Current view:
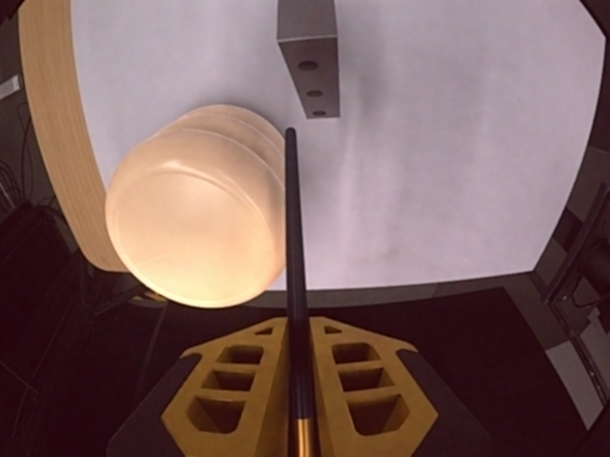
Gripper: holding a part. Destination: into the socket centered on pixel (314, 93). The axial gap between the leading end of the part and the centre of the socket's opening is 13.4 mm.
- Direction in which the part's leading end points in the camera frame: [-0.04, -0.99, 0.11]
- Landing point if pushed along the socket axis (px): [290, 96]
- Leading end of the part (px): [290, 127]

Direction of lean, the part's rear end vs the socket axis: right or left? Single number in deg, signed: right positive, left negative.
+1.2

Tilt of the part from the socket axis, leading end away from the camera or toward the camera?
Away
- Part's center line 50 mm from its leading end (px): [295, 262]

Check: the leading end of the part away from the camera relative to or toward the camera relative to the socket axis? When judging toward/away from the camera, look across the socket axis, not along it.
Away
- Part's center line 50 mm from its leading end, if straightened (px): [293, 260]
